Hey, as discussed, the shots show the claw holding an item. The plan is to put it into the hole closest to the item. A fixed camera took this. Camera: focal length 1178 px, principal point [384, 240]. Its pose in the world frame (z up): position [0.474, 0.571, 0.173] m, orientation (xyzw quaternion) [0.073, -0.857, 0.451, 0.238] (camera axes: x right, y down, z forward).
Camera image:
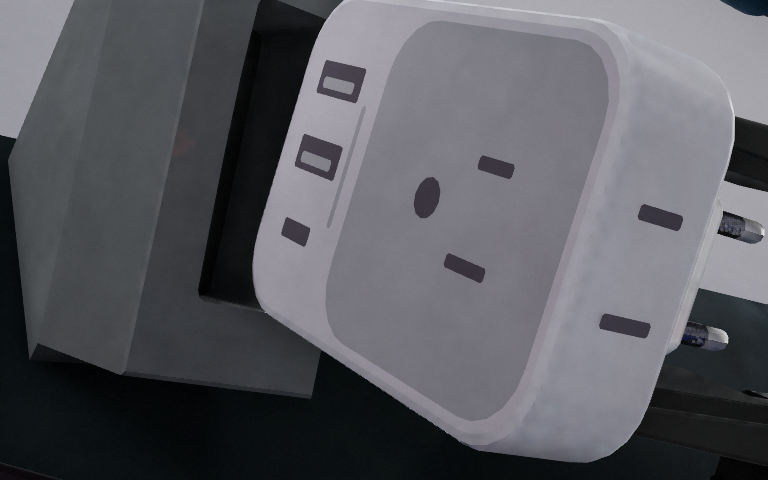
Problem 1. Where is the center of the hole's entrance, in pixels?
[273, 158]

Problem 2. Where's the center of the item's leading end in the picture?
[327, 156]

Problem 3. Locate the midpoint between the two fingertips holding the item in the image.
[594, 250]

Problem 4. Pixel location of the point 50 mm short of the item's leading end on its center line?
[482, 213]

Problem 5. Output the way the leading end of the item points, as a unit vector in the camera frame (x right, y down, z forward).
[-0.51, -0.23, 0.83]

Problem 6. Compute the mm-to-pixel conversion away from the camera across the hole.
4.2

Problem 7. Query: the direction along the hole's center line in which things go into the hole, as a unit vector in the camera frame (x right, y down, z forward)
[-0.63, -0.09, 0.77]

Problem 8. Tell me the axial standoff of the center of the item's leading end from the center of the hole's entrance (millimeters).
15.9 mm

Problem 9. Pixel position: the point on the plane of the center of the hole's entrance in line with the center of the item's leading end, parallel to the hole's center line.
[279, 153]

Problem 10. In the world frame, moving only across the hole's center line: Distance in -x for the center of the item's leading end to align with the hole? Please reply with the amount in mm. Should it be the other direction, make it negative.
-1.0

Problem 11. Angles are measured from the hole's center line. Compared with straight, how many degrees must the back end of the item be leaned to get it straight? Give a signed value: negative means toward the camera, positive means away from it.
+8°

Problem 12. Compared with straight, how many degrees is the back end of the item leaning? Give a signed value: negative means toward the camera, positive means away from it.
-8°

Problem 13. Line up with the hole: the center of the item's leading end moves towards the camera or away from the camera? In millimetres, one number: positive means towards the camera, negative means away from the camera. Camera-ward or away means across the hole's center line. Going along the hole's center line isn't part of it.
1.5

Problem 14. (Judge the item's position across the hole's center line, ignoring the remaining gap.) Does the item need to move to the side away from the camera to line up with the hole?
No

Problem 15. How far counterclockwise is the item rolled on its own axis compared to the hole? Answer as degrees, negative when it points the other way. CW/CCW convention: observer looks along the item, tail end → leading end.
0

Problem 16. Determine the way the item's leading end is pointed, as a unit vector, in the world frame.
[0.25, -0.85, -0.47]

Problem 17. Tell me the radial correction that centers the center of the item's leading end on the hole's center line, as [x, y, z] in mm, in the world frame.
[1.0, 1.2, -1.0]

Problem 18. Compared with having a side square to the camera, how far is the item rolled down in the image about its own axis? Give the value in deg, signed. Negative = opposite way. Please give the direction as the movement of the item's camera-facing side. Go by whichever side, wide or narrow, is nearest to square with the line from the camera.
4
